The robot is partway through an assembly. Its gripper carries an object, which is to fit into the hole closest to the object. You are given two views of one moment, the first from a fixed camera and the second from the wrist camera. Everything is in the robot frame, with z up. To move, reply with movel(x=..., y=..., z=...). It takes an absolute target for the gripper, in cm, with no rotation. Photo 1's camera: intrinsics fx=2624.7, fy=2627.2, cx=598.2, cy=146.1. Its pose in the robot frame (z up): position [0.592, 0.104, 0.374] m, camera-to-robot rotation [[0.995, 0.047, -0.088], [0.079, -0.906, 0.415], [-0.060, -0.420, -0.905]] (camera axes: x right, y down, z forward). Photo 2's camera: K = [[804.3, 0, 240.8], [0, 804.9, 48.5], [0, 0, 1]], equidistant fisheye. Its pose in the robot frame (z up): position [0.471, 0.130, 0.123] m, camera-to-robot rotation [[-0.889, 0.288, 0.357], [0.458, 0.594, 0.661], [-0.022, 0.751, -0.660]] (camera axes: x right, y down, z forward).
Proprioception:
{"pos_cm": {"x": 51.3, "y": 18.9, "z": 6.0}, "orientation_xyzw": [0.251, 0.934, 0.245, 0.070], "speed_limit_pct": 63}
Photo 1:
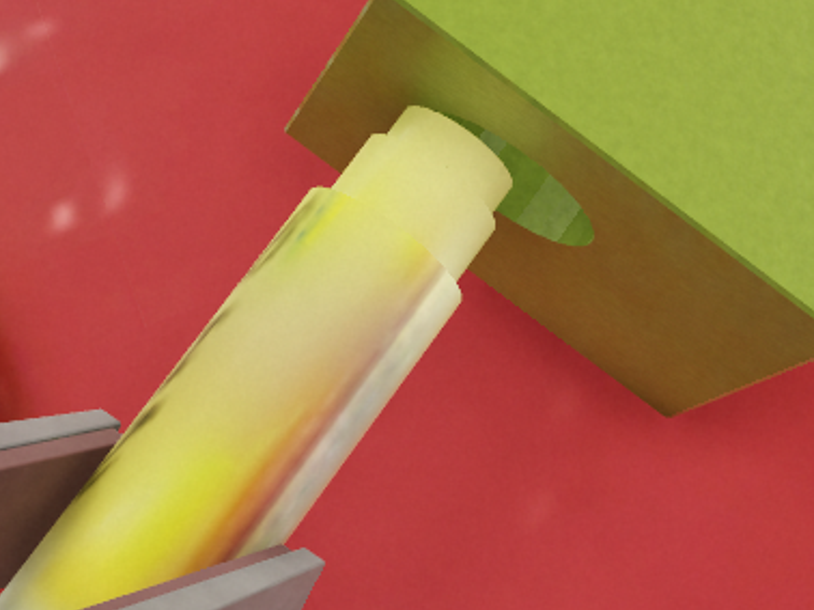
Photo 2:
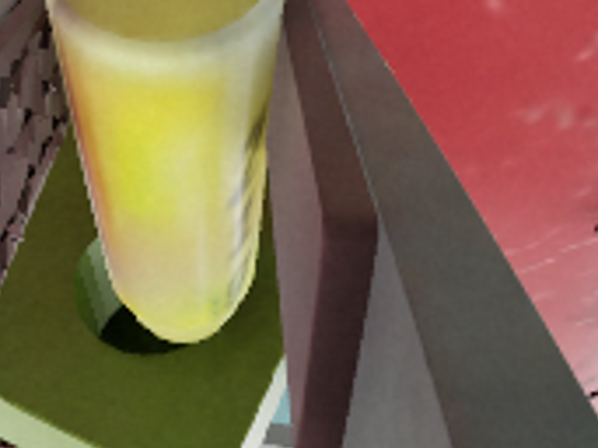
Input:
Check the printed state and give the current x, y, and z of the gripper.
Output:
{"x": 51.3, "y": 18.9, "z": 6.0}
